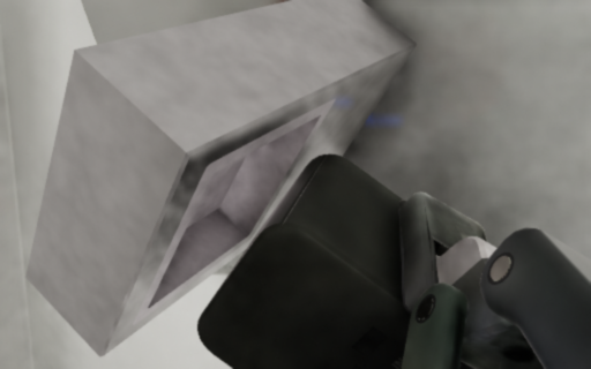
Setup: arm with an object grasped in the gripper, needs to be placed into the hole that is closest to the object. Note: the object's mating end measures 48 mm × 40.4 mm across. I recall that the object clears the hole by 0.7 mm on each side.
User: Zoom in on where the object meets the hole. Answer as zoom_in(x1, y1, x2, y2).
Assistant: zoom_in(120, 9, 480, 369)
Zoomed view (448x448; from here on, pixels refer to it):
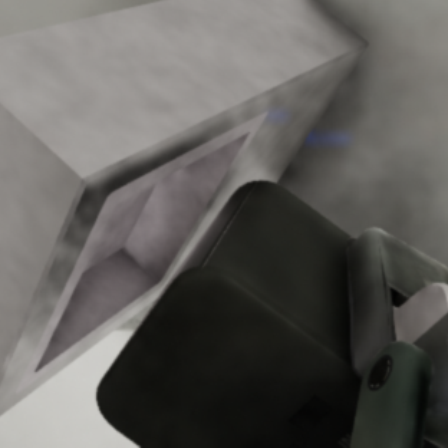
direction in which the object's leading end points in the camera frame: [-0.81, -0.59, -0.02]
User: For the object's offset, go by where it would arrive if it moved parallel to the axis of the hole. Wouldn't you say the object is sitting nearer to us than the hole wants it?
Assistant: No
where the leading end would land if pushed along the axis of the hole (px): [150, 260]
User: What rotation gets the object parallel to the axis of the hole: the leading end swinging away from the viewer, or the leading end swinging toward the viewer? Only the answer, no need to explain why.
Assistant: away
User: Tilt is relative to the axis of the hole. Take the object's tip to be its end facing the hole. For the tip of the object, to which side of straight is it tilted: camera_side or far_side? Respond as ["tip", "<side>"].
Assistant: ["tip", "camera_side"]
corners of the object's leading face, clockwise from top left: [245, 175], [184, 264], [87, 394], [160, 289]
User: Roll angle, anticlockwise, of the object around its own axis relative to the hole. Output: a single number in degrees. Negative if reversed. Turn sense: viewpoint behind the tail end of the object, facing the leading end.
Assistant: -8
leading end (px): [170, 279]
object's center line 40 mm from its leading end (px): [324, 390]
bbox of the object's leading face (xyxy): [87, 175, 245, 394]
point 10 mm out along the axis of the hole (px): [179, 285]
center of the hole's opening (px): [142, 251]
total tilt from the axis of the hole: 14°
